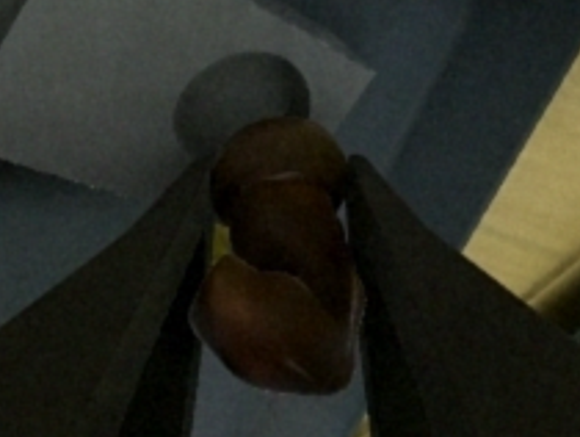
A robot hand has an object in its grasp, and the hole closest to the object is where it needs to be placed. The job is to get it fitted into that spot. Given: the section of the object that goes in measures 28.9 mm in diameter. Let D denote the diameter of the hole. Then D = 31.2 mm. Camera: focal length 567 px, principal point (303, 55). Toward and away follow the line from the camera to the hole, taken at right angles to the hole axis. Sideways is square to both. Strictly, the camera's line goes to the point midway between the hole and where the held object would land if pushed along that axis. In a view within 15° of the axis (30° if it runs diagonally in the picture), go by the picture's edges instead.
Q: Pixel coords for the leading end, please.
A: (277, 168)
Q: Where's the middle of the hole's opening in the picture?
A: (244, 116)
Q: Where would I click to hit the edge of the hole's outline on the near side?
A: (213, 62)
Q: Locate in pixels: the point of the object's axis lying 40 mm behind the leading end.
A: (309, 345)
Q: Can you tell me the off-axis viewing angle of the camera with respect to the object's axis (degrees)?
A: 42°
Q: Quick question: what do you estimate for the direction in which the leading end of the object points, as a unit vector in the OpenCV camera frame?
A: [-0.16, -0.50, 0.85]
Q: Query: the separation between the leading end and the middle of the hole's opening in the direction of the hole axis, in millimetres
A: 10.5 mm
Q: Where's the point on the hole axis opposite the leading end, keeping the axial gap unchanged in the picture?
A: (259, 142)
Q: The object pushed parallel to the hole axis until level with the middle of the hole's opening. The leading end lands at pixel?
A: (261, 141)
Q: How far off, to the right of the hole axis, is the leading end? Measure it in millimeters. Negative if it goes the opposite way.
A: 0.5
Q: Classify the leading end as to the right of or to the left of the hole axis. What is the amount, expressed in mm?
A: right, 0.5 mm
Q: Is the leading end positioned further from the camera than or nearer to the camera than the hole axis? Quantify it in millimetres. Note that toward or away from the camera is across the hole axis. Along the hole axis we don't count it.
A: further, 8.4 mm
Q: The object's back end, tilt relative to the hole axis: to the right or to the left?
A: left
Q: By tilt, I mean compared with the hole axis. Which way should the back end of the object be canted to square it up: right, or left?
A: It should be canted right.
